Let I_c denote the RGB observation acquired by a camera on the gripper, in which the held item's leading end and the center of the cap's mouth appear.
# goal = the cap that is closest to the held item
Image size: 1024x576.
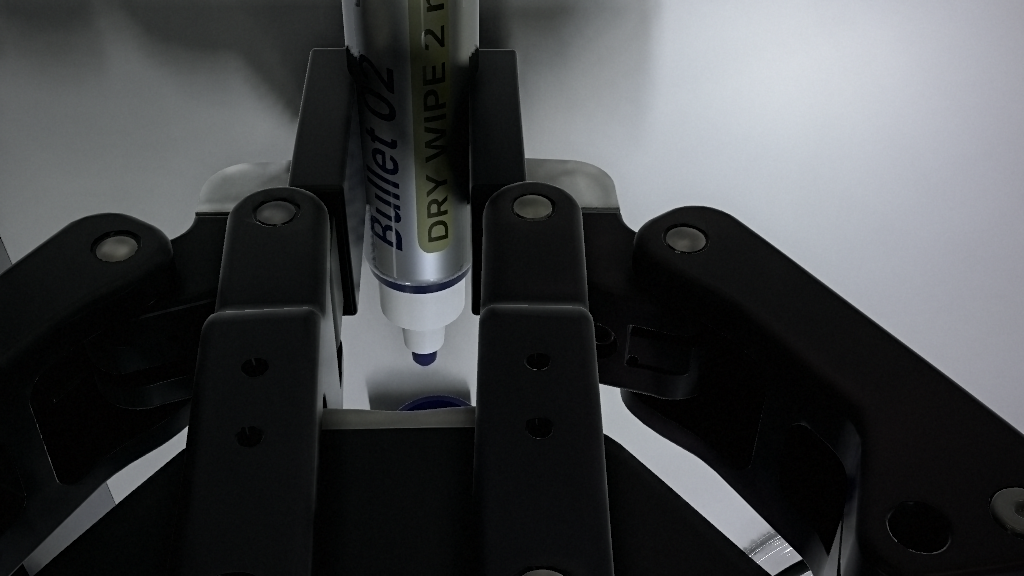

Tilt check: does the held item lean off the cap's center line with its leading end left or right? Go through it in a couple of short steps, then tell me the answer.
Leading end at [425, 368]
50 mm back along its center line: [416, 134]
If it were straight, that would be at [392, 136]
The difference has a component of 23.3 px right
At about 6.61 px/mm, that's 23.3 / 6.61 = 3.5 mm
Its rear end leans asin(3.5 / 50) = 4° that way, so its leading end points left
So: left
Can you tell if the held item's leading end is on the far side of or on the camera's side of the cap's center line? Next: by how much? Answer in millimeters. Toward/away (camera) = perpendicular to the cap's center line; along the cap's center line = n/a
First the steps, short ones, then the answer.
Leading end at [425, 368], cap at [434, 429]
Gap along the axis ≈ 17.0 mm
Pushed straight in, it lands at [434, 431]
Its miss has a component of 1.7 px towards the camera
Scale that way ≈ 3.94 px/mm
Offset = 1.7 / 3.94 = 0.4 mm
So: camera's side, 0.4 mm
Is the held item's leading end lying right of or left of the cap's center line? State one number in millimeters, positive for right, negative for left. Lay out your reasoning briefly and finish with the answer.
Leading end at [425, 368], cap at [434, 429]
Gap along the axis ≈ 17.0 mm
Pushed straight in, it lands at [434, 431]
Its miss has a component of 0.6 px left
Scale that way ≈ 5.3 px/mm
Offset = 0.6 / 5.3 = 0.1 mm
So: -0.1
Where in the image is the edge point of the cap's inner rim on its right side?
[474, 423]
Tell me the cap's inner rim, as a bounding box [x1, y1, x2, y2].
[394, 400, 474, 461]
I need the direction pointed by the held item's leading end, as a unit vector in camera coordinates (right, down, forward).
[-0.02, 0.75, 0.66]
